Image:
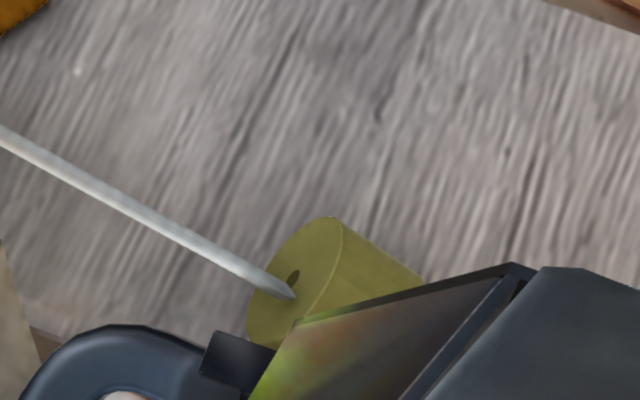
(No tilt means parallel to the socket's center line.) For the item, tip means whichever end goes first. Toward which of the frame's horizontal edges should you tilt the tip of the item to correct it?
Toward the bottom edge
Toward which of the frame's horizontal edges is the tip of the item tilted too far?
Toward the top edge
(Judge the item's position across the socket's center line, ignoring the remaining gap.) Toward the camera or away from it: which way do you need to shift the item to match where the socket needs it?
Away
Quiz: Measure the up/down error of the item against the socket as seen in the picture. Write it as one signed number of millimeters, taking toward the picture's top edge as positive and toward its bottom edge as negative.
-4 mm
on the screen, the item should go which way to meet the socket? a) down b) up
b
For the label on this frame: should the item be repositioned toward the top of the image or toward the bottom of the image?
Top
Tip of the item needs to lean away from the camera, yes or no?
Yes
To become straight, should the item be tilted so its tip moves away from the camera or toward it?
It should be tilted so its tip moves away from the camera.
